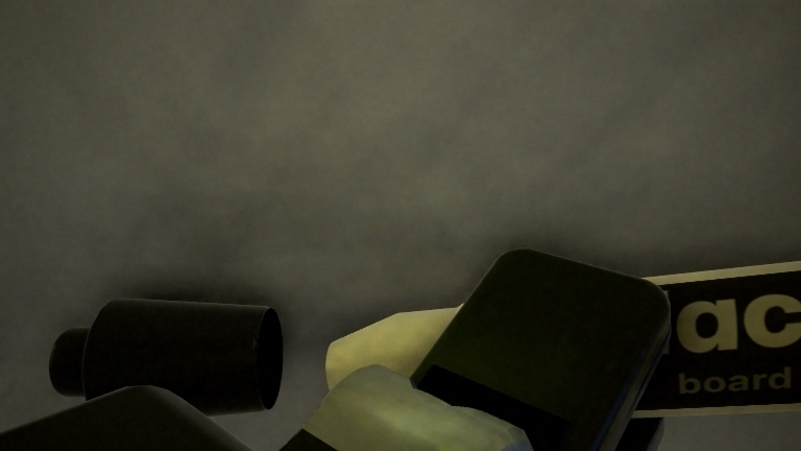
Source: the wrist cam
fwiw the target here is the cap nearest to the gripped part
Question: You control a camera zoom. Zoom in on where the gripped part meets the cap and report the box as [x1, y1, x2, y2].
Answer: [190, 191, 450, 451]
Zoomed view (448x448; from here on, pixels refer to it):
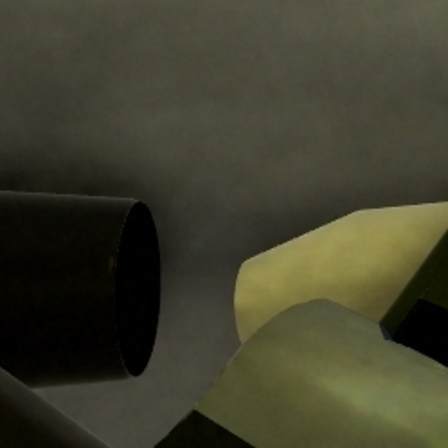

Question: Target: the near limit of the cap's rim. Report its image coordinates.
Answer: [110, 287]

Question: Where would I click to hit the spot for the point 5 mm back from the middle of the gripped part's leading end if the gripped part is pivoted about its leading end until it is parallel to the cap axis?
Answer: [311, 306]

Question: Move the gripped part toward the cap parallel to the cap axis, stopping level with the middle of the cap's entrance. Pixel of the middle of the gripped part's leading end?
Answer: [134, 310]

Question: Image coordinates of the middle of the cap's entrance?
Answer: [135, 287]

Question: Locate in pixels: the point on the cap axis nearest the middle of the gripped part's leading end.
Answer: [252, 285]

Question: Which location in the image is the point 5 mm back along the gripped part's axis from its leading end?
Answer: [309, 303]

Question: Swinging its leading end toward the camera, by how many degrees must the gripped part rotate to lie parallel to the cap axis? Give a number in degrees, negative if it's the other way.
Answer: +11

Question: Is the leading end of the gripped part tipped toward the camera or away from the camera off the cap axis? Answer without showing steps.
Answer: away

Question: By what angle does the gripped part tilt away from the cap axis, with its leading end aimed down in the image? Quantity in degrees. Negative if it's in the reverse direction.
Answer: +3

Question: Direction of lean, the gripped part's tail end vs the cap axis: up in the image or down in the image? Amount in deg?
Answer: up, 3°

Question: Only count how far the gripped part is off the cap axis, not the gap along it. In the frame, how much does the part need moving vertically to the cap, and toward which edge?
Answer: 1.8 mm, toward the top edge

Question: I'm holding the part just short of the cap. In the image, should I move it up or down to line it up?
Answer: up

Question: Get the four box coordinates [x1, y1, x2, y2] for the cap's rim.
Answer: [110, 202, 157, 376]

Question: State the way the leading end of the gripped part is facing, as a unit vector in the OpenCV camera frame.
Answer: [-0.97, 0.12, 0.23]

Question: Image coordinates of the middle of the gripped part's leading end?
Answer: [251, 307]
